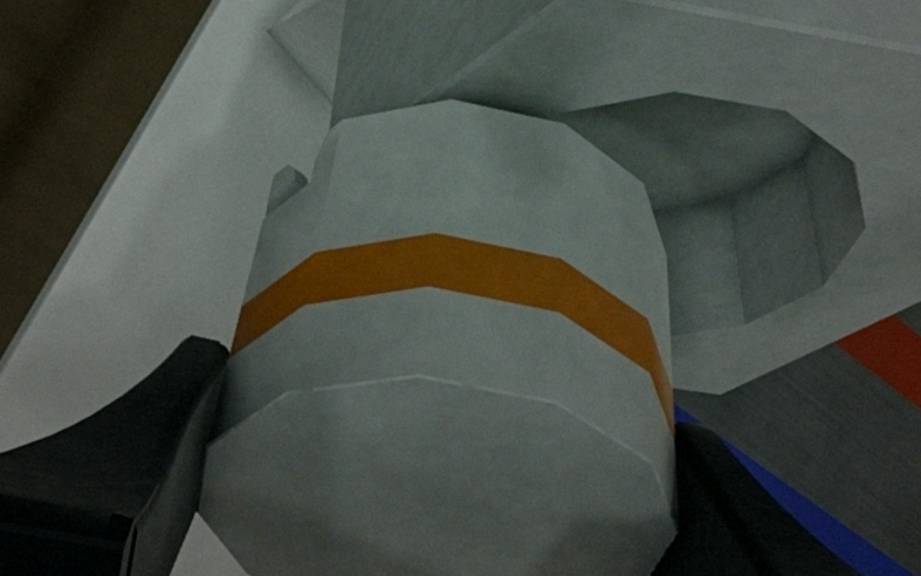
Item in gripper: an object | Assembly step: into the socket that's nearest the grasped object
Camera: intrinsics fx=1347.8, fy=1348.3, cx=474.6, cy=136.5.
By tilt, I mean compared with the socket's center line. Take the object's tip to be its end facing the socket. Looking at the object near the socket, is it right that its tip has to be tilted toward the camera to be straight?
Yes

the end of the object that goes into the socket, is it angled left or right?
right

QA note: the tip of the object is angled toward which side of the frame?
Right

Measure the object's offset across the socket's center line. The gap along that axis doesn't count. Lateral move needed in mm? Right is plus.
32 mm

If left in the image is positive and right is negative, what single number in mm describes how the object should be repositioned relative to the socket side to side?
-32 mm

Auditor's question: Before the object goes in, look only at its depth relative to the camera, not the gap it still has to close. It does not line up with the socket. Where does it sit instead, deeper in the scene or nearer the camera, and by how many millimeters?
Nearer the camera, 5 mm

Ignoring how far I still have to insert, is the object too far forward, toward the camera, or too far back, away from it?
It's too far forward.
